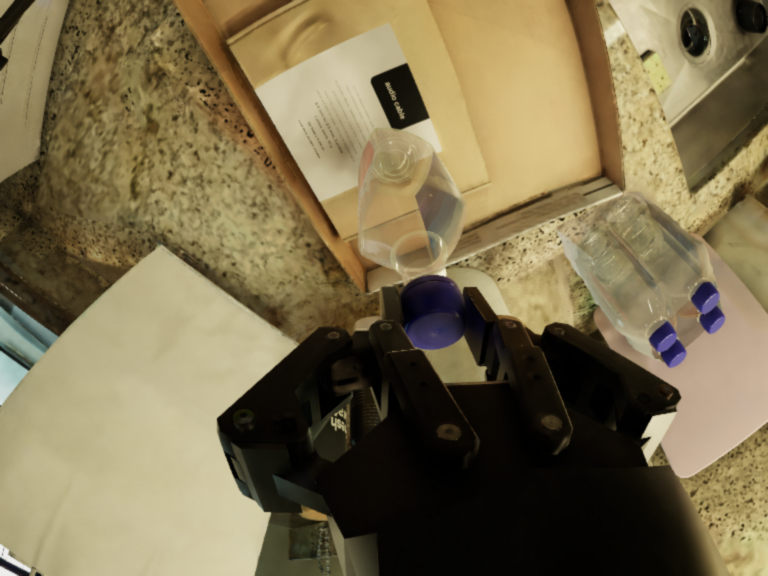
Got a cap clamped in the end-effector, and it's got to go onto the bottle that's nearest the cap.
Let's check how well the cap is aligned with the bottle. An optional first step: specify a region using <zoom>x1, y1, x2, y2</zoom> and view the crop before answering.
<zoom>370, 260, 490, 380</zoom>
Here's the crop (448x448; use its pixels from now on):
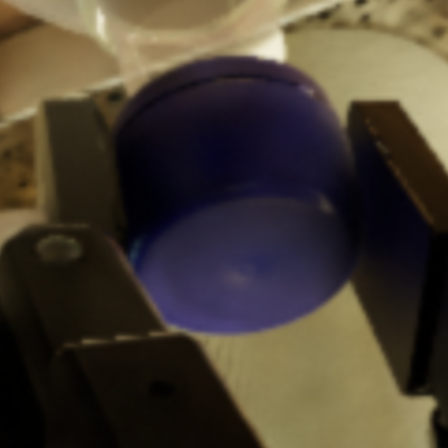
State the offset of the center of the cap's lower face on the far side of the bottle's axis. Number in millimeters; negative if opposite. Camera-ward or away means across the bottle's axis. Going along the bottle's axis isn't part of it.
0
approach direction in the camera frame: [-0.06, -0.64, 0.77]
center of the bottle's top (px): [203, 62]
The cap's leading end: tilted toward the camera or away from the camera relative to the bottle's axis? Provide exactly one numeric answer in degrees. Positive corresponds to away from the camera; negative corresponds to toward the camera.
-4
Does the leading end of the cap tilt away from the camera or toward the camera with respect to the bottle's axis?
toward
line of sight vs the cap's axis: 46°
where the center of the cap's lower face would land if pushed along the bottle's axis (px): [204, 63]
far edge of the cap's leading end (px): [240, 211]
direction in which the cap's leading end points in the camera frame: [-0.05, -0.69, 0.72]
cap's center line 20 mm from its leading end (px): [244, 258]
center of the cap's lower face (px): [222, 137]
